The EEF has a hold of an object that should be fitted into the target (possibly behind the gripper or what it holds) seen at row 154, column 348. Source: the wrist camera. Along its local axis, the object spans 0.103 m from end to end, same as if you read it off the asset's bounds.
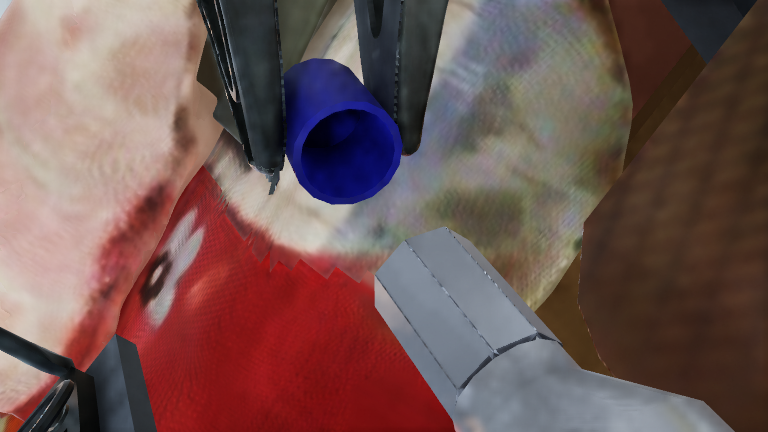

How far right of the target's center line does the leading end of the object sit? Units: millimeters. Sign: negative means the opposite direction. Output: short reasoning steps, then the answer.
Leading end at (422, 273), target at (348, 154)
Gap along the axis ≈ 34.2 mm
Pushed straight in, it lands at (348, 156)
Its miss has a component of 0.7 px right
Scale that way ≈ 6.18 px/mm
Offset = 0.7 / 6.18 = 0.1 mm
=> 0.1
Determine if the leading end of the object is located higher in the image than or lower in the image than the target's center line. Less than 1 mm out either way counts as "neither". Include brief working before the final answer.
Leading end at (422, 273), target at (348, 154)
Gap along the axis ≈ 34.2 mm
Pushed straight in, it lands at (348, 156)
Its miss has a component of 1.6 px down in the image
Scale that way ≈ 5.75 px/mm
Offset = 1.6 / 5.75 = 0.3 mm
=> neither
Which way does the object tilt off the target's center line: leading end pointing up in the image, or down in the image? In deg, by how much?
Up, 8°
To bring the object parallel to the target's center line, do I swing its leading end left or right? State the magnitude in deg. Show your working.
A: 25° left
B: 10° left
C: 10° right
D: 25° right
Leading end at (422, 273)
20 mm back along its center line: (519, 395)
If it were straight, that would be at (492, 384)
The difference has a component of 32.5 px right
At about 9.41 px/mm, that's 32.5 / 9.41 = 3.5 mm
Its tail end leans asin(3.5 / 20) = 10° that way, so its leading end points left
=> C
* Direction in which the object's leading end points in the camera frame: [-0.45, -0.56, 0.69]
